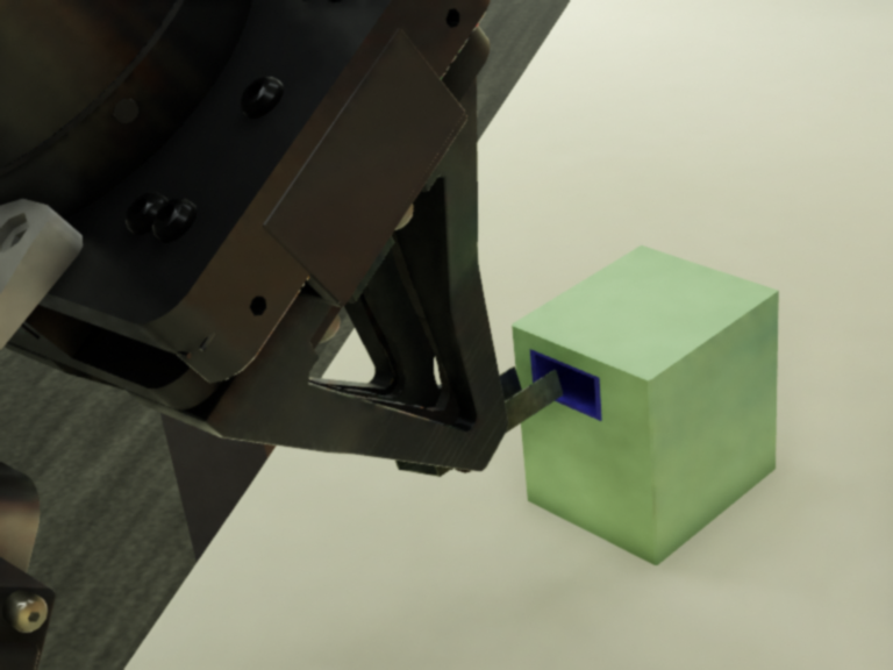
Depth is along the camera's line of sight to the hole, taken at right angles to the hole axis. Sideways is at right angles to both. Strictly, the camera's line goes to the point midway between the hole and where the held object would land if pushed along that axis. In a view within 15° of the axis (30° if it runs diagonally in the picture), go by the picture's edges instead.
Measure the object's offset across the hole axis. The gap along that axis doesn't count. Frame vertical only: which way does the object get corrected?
Toward the bottom

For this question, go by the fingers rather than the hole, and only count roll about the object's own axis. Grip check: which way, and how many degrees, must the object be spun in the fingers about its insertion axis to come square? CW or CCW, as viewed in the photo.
CW 10°

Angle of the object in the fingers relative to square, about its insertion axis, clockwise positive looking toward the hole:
-10°

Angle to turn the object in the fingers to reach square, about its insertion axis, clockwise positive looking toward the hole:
+10°

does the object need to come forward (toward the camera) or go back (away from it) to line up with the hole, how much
forward, 2 mm

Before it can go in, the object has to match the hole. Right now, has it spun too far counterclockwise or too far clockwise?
counterclockwise

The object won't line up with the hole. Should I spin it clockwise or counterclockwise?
Spin it 17° clockwise.

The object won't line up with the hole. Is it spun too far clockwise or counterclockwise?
It's spun 17° too far counterclockwise.
